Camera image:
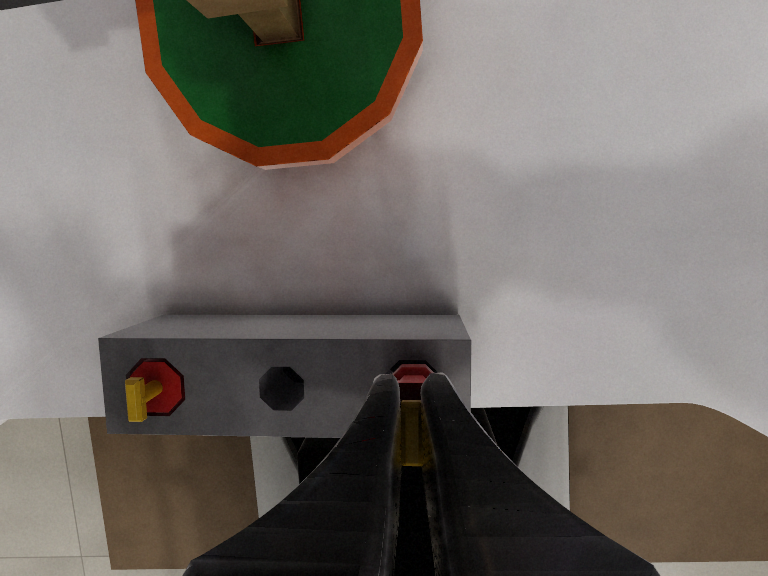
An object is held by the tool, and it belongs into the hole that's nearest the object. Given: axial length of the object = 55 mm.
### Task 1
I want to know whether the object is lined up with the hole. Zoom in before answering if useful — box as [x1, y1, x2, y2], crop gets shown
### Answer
[290, 280, 520, 510]
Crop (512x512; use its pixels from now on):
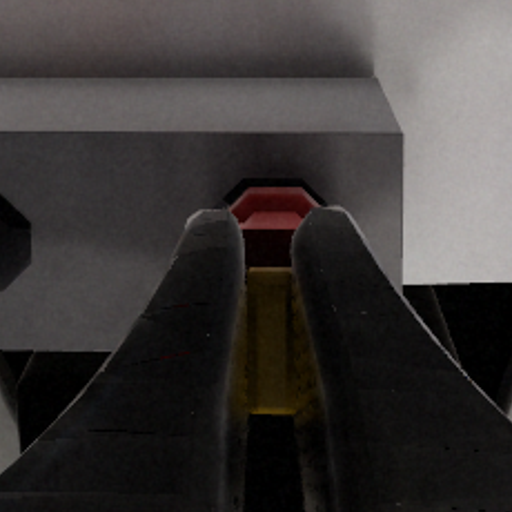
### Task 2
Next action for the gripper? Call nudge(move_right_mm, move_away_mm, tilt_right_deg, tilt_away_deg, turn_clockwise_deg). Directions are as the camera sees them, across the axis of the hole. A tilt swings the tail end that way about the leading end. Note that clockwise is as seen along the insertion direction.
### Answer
nudge(-0.5, 0.6, 0, 10, 0)
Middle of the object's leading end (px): (276,249)
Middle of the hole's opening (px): (272,245)
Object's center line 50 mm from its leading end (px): (272,334)
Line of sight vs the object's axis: 10 degrees
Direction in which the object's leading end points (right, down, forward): [0.07, 0.04, 1.00]
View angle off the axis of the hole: 20 degrees
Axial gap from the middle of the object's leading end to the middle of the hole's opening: 3.1 mm
